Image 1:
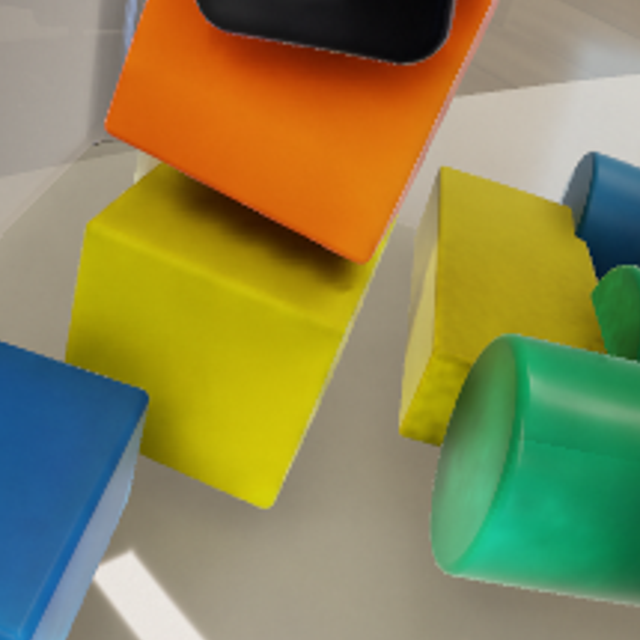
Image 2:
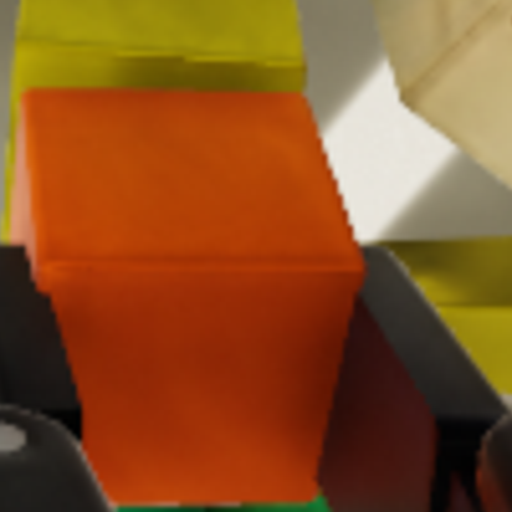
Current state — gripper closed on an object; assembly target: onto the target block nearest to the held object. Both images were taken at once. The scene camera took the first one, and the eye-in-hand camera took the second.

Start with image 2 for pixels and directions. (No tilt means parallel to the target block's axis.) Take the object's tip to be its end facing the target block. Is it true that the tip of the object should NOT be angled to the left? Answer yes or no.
yes
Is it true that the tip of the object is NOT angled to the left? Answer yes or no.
no
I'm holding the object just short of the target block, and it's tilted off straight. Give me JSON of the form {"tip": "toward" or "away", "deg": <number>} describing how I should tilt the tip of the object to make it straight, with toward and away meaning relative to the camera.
{"tip": "away", "deg": 8}
